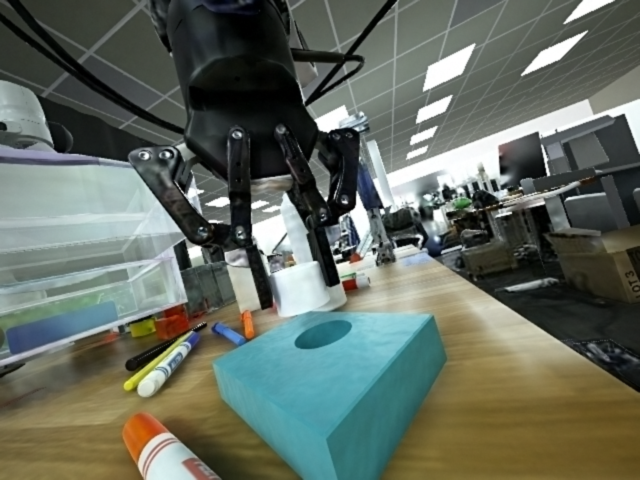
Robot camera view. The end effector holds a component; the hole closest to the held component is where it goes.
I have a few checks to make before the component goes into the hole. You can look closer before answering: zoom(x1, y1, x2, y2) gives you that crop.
zoom(240, 230, 390, 380)
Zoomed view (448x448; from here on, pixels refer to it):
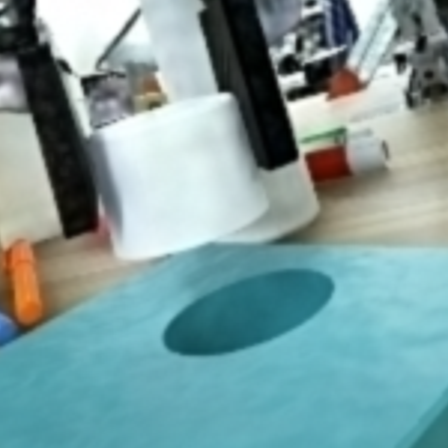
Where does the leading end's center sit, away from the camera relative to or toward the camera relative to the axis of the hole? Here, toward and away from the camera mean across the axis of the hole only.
Away
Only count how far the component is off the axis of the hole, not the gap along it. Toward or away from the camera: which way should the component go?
Toward the camera
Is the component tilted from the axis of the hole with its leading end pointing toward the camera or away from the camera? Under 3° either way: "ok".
ok
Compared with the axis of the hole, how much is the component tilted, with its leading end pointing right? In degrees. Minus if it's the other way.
-1
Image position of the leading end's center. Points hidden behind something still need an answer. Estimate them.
(192, 227)
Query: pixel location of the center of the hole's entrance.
(248, 308)
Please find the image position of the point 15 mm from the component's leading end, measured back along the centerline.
(173, 160)
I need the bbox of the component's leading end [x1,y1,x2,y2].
[115, 200, 268, 260]
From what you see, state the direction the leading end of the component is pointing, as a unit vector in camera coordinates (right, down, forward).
[0.28, 0.96, -0.05]
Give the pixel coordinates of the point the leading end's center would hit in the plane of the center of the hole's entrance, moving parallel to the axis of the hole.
(215, 305)
